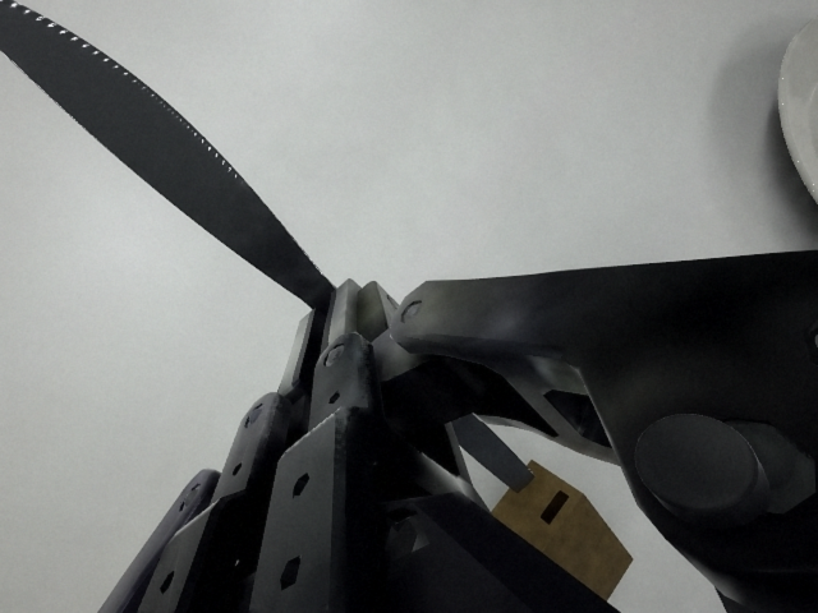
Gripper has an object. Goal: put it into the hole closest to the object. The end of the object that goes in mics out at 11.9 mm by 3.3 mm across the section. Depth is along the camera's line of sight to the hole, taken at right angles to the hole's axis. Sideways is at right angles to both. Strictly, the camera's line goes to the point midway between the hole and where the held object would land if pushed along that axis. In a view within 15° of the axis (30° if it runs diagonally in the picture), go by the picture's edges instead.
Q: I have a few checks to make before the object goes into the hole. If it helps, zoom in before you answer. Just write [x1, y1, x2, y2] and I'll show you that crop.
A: [440, 380, 620, 560]
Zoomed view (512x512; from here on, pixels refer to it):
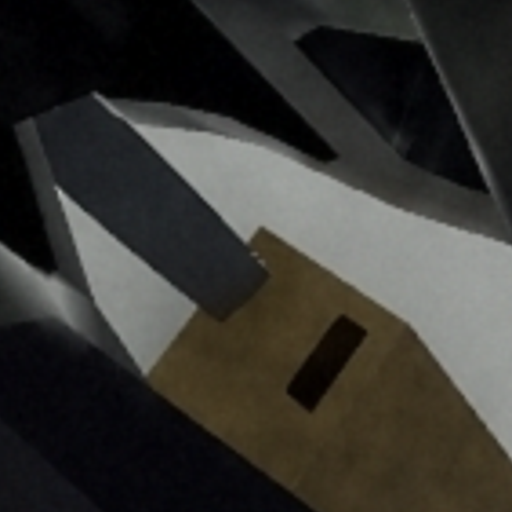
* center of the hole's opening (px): (326, 361)
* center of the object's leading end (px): (242, 293)
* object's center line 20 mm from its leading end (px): (160, 217)
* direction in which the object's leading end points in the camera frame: [0.66, 0.67, 0.35]
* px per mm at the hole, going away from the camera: 7.2
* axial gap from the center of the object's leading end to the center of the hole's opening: 12.0 mm
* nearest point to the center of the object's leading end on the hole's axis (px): (288, 315)
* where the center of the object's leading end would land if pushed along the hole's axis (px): (280, 337)

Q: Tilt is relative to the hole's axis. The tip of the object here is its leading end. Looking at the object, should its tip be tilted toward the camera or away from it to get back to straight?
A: away

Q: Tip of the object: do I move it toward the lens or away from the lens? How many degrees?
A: Away from the lens, 2°

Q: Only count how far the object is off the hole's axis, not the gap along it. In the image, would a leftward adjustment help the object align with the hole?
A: No

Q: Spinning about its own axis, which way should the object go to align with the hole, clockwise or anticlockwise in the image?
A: It should go anticlockwise.

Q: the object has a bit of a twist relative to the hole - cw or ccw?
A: cw

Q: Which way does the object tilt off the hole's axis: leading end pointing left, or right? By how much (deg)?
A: 5 deg right

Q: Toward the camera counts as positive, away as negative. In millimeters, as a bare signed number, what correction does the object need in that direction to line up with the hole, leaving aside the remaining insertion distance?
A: 7.1

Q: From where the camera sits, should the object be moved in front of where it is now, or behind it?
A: in front
